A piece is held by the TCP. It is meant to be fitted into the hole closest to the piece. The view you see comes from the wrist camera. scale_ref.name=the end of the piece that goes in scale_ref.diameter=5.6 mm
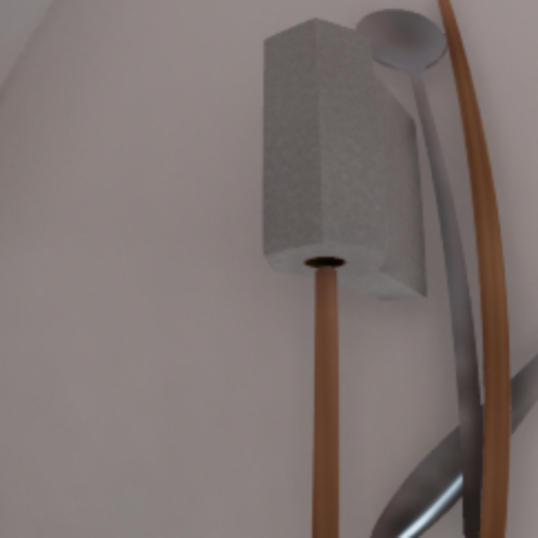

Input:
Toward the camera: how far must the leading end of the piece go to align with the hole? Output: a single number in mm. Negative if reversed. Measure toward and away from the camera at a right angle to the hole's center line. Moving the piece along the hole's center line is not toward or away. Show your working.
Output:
Leading end at (326, 267), hole at (325, 262)
Gap along the axis ≈ 1.7 mm
Pushed straight in, it lands at (326, 260)
Its miss has a component of 2.1 px toward the camera
Scale that way ≈ 1.3 px/mm
Offset = 2.1 / 1.3 = 1.6 mm
=> -1.6
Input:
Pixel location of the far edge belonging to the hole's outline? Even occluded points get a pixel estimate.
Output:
(325, 267)
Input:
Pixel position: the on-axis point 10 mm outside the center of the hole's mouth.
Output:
(325, 306)
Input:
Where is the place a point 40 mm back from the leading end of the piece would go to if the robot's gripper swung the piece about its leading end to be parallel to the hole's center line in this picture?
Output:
(328, 454)
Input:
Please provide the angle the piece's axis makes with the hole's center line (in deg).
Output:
2°
